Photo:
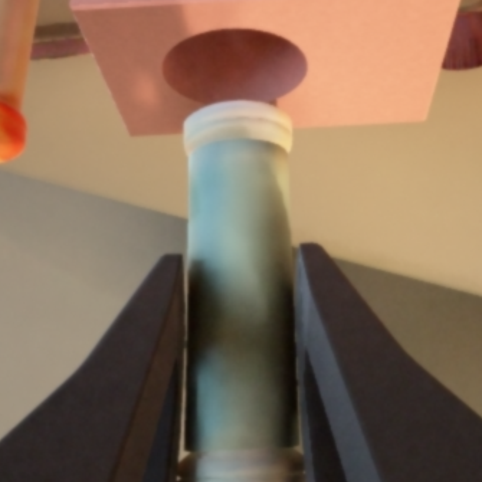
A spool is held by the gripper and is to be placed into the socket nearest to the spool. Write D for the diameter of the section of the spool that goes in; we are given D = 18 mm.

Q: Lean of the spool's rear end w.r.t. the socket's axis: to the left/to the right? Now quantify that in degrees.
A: 0°
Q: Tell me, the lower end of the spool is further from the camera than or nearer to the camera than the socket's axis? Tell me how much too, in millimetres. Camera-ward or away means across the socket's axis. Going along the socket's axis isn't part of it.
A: Further, 9.0 mm
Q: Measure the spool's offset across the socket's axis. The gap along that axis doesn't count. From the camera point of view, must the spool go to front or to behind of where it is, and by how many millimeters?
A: To front, 9.0 mm
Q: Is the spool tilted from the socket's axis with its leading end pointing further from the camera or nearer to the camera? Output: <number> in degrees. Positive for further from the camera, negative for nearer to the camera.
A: -5
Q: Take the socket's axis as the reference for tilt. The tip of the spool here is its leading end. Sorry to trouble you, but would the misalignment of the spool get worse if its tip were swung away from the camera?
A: No
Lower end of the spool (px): (237, 120)
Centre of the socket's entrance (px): (235, 70)
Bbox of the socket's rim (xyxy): [161, 28, 307, 106]
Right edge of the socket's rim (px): (307, 69)
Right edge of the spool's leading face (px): (291, 119)
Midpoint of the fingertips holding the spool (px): (240, 280)
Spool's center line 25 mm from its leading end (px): (239, 268)
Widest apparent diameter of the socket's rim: 146 px
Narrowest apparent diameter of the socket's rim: 78 px
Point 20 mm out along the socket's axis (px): (236, 185)
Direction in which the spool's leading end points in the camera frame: [-0.02, -0.91, 0.41]
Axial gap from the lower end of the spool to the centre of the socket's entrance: 4.1 mm
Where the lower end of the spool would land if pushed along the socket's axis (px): (237, 98)
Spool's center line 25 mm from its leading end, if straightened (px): (240, 264)
